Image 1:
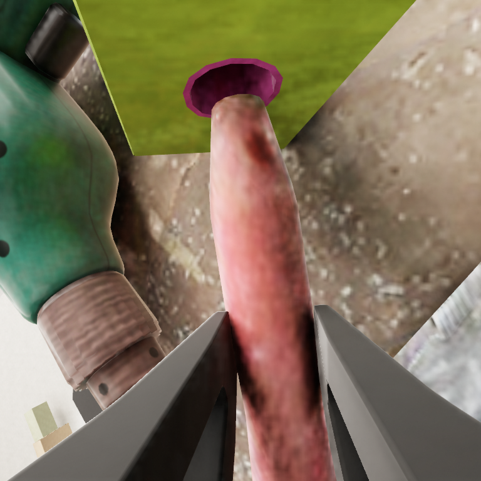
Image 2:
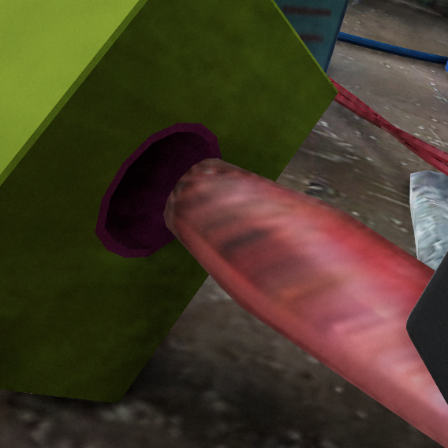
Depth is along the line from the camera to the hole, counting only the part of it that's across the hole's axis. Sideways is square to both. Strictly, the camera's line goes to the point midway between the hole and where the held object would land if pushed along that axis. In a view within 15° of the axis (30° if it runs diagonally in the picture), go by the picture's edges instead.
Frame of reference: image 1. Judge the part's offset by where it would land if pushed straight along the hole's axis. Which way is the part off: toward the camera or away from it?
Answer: Toward the camera, 2.4 mm.
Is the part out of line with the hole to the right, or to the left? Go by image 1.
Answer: right
